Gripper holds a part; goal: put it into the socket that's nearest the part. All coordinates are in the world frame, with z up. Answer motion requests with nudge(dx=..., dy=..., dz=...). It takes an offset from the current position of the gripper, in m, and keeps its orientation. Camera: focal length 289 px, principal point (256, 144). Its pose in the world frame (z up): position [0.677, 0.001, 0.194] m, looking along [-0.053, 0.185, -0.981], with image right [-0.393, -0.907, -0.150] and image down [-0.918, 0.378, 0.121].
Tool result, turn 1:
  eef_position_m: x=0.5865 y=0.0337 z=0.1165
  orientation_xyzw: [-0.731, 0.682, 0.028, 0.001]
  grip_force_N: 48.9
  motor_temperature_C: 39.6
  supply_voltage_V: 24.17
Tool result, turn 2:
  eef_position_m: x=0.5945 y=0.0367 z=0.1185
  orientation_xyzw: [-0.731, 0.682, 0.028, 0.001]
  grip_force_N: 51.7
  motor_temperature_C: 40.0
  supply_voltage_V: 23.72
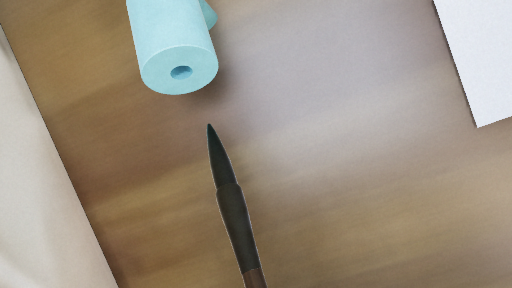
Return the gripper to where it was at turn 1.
nudge(dx=-0.0080, dy=-0.0030, dz=-0.0020)
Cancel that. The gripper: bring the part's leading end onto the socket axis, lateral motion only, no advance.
nudge(dx=0.0073, dy=-0.0006, dz=0.0168)
